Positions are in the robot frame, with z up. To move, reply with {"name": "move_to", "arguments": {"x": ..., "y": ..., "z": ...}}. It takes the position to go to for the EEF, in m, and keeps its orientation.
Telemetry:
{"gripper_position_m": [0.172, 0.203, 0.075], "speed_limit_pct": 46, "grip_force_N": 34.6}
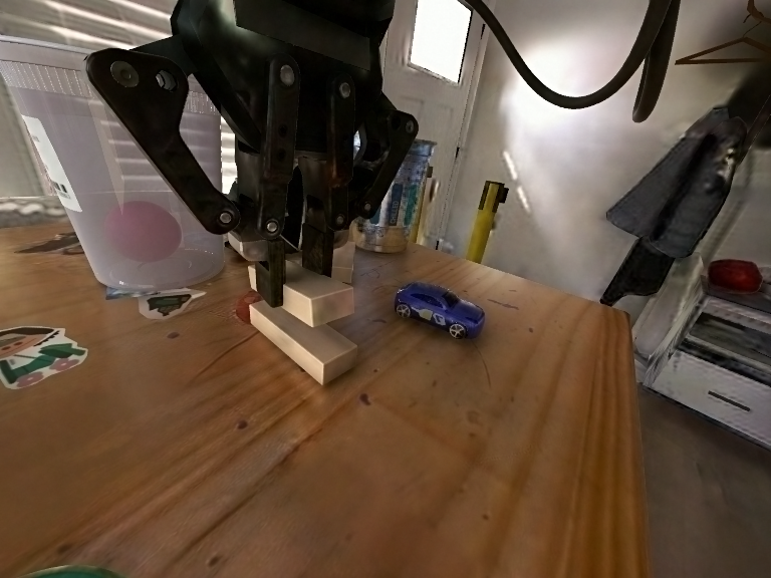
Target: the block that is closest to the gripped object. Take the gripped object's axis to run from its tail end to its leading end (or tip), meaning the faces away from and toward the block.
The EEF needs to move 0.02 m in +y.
{"name": "move_to", "arguments": {"x": 0.172, "y": 0.223, "z": 0.075}}
